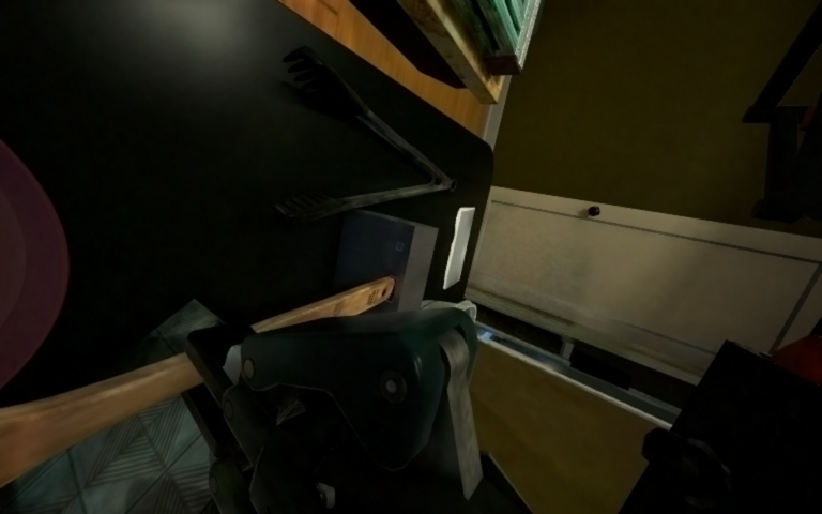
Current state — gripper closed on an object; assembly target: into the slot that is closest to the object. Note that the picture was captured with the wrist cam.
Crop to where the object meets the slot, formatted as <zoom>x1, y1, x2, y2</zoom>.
<zoom>320, 230, 430, 340</zoom>
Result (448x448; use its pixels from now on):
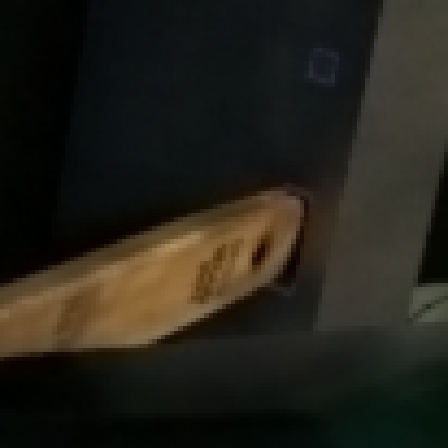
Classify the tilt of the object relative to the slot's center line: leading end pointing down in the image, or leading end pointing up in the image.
Up
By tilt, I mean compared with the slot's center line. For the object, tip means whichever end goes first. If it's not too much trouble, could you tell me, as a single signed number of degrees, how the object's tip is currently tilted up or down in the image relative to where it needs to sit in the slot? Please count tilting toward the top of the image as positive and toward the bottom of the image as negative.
+5°
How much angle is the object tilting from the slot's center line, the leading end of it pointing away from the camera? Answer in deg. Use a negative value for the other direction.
11
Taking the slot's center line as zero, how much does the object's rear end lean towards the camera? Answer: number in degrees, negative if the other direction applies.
11
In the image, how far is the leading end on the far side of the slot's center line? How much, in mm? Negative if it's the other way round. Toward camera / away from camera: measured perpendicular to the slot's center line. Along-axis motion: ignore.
-1.2
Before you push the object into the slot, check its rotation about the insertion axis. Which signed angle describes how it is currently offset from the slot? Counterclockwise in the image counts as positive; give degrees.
-6°
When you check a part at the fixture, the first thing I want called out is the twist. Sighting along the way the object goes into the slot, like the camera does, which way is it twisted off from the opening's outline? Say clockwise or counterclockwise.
clockwise
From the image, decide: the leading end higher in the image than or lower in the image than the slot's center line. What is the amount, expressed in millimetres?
2.6 mm higher
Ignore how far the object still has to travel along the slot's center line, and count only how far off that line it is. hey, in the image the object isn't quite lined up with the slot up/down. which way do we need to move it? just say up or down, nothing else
down
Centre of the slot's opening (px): (287, 240)
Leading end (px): (286, 229)
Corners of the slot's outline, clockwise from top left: (282, 187), (311, 199), (292, 292), (263, 279)
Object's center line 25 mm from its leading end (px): (236, 250)
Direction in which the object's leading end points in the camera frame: [0.36, -0.09, 0.93]
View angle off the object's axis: 28 deg
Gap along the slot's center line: 1.1 mm
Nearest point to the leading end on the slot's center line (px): (284, 240)
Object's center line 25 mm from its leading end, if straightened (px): (216, 244)
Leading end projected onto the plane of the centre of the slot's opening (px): (289, 228)
